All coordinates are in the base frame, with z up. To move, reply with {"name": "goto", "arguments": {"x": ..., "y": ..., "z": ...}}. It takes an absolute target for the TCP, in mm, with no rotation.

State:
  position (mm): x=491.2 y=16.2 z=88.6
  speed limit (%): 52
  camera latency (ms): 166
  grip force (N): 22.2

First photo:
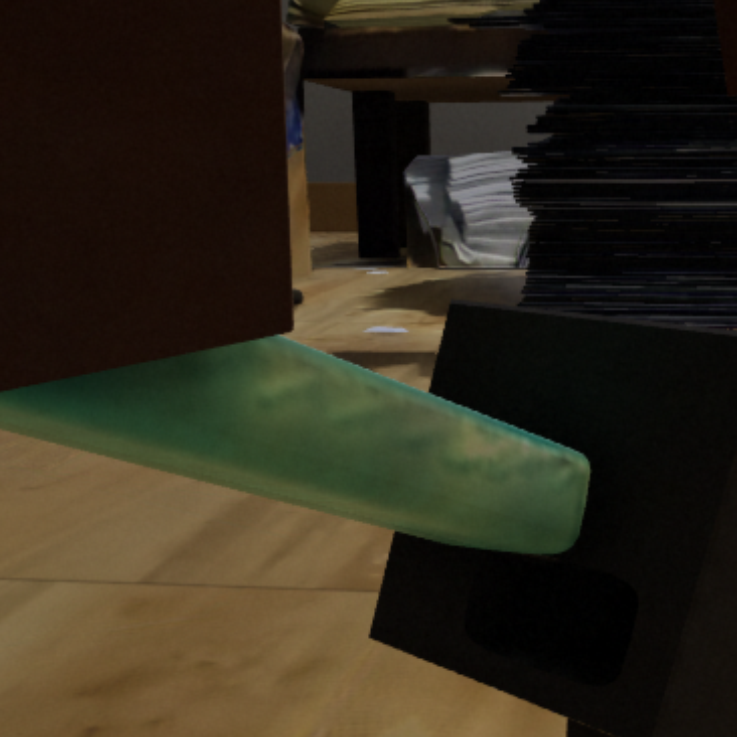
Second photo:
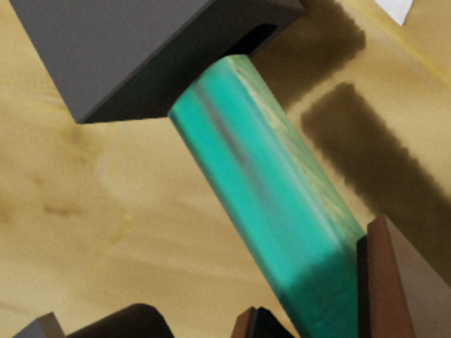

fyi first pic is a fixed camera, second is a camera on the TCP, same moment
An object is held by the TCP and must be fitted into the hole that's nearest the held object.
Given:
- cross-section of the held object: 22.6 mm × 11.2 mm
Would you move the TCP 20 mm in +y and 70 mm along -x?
{"name": "goto", "arguments": {"x": 421.2, "y": 36.2, "z": 88.6}}
